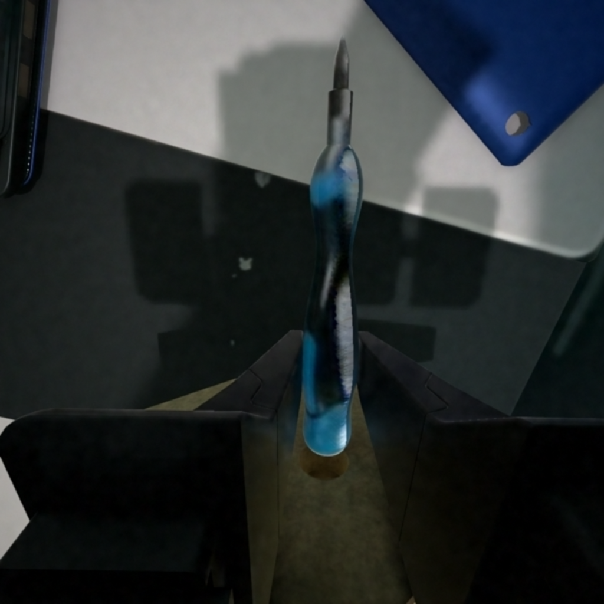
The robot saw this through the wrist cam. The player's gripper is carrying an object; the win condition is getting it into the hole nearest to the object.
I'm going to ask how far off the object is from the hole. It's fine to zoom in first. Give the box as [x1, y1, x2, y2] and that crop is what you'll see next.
[200, 250, 450, 500]
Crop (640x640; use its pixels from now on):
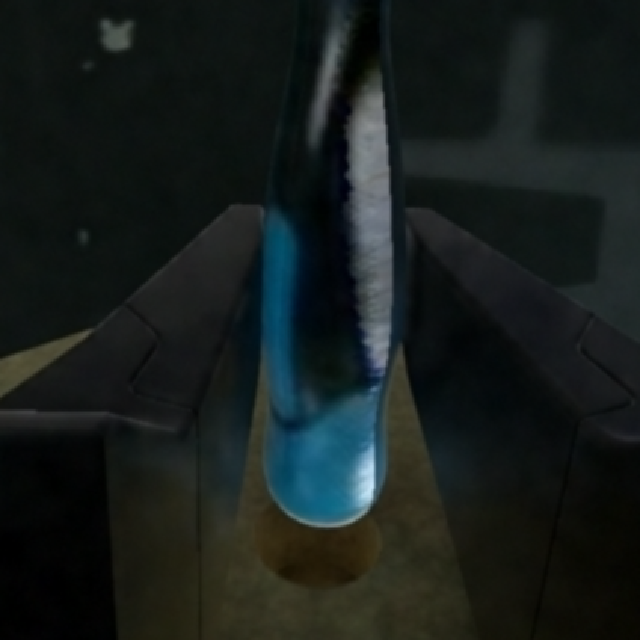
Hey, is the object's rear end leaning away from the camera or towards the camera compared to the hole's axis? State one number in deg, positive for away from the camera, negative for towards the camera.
-4
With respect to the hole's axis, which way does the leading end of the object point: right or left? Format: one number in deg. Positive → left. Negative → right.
+1
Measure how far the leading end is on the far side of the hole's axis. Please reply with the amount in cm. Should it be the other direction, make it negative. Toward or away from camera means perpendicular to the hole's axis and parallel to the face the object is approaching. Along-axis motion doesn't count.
+0.4
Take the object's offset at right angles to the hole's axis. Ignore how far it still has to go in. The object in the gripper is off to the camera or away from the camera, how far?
Away from the camera, 4 mm.
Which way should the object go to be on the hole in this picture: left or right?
left
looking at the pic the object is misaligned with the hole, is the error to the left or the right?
to the right
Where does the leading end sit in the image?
[322, 494]
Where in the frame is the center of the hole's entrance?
[316, 535]
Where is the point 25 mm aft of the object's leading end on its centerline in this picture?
[329, 345]
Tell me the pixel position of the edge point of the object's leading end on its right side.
[373, 498]
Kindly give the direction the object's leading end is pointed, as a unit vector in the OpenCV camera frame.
[-0.01, 0.93, 0.36]
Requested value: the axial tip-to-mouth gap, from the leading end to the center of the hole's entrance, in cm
0.4
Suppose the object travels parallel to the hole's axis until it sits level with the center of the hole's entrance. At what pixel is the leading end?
[322, 516]
